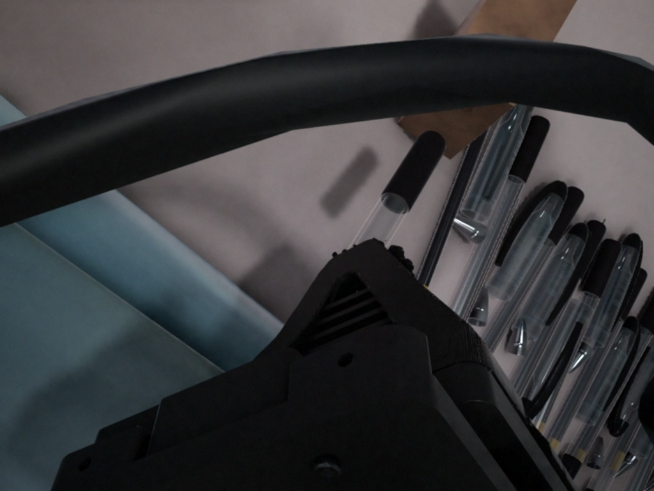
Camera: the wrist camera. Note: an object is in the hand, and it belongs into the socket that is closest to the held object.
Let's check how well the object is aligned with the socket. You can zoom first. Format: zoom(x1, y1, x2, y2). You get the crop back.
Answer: zoom(320, 40, 520, 240)
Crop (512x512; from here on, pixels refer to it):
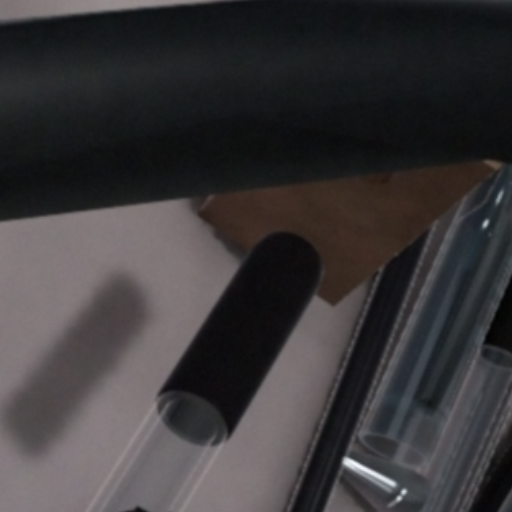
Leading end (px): (292, 256)
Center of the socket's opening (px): (355, 157)
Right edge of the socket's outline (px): (391, 178)
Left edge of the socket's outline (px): (319, 136)
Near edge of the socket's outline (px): (366, 139)
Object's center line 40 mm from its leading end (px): (148, 490)
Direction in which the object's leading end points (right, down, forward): [0.47, -0.72, 0.51]
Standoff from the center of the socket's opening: 1.59 cm
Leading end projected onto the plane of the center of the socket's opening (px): (354, 154)
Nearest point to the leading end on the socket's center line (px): (293, 258)
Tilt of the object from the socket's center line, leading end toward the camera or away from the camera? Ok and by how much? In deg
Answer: Away, 16 deg
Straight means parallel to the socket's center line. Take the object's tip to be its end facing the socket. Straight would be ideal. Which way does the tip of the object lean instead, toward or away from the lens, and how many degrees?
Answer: Away from the lens, 16°
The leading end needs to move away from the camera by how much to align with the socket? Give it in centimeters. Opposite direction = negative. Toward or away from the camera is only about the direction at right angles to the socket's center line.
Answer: 0.04
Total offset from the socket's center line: 0.06 cm
